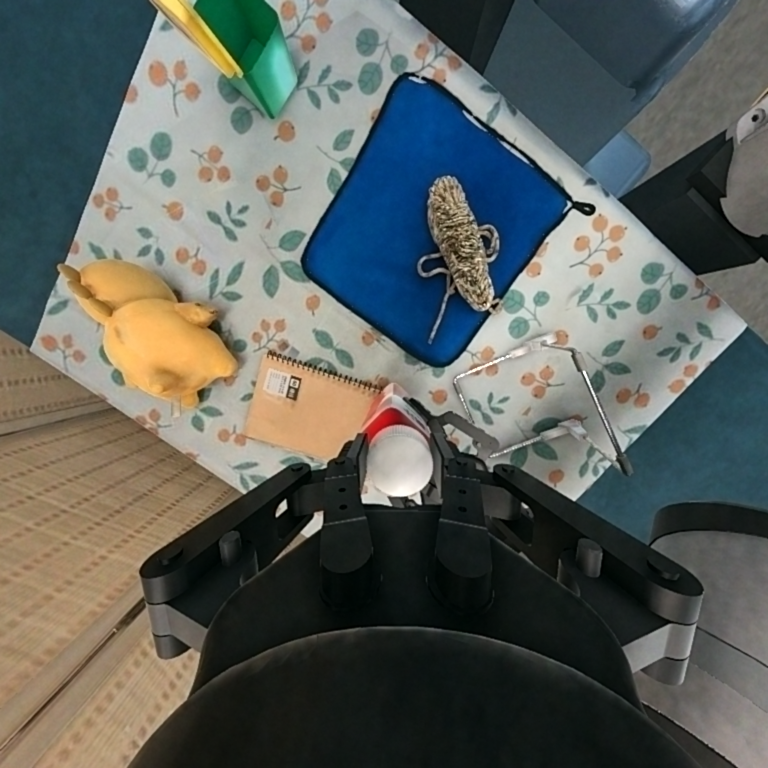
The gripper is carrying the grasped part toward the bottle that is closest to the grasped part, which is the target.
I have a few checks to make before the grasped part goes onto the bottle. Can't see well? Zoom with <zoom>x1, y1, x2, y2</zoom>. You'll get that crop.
<zoom>350, 360, 520, 530</zoom>
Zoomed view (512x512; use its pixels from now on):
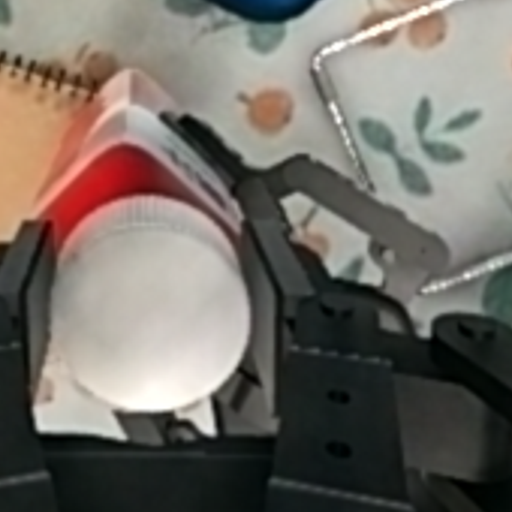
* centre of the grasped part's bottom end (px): (147, 284)
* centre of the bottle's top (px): (125, 348)
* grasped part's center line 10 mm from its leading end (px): (148, 305)
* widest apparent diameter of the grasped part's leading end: 185 px
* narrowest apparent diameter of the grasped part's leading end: 173 px
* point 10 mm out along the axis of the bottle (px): (124, 373)
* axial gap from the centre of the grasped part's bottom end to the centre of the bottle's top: 6.3 mm
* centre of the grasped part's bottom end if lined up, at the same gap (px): (124, 364)
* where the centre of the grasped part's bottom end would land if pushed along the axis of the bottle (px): (147, 271)
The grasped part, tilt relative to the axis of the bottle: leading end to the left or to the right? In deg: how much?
0°
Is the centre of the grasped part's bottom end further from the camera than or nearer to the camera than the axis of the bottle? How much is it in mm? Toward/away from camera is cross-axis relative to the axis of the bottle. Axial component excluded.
nearer, 19.5 mm
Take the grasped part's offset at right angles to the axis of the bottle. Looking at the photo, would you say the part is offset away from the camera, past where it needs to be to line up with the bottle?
No
